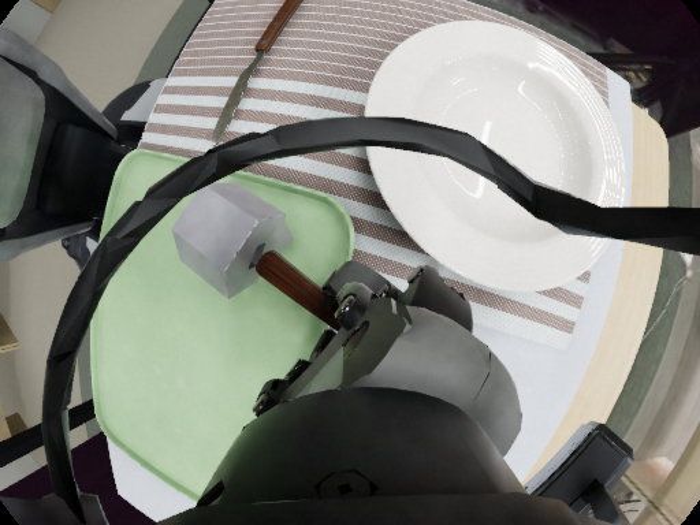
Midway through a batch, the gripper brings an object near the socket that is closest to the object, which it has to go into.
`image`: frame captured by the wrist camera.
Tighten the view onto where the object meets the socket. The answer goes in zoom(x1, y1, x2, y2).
zoom(210, 210, 350, 350)
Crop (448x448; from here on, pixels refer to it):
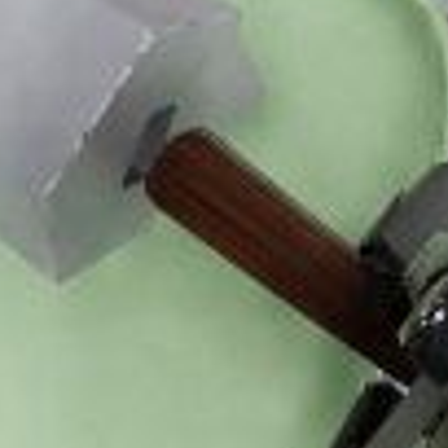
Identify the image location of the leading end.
(164, 153)
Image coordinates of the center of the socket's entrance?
(148, 147)
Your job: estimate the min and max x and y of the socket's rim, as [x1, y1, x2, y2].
[121, 104, 177, 189]
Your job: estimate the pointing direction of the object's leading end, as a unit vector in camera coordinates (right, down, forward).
[-0.79, -0.61, -0.12]
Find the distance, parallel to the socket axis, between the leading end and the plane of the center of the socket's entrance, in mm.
3.4 mm
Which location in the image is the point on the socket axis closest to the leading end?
(163, 157)
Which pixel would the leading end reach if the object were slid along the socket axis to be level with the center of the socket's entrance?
(149, 144)
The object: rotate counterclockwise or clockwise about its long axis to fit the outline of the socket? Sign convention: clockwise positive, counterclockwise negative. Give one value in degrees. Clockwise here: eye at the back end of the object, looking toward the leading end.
-9
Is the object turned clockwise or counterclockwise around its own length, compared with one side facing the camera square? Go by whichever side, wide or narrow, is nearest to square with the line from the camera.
Counterclockwise
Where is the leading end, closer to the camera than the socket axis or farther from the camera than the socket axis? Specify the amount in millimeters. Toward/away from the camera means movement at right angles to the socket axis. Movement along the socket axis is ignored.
Can't tell exactly from this view: somewhere between 8.0 mm closer and 2.0 mm farther. I'd look again from closer, or from another side.
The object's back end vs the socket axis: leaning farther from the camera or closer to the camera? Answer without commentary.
Farther
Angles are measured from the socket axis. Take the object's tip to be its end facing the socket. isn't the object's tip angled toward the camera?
yes
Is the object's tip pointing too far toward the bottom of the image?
No
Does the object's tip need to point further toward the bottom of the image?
Yes
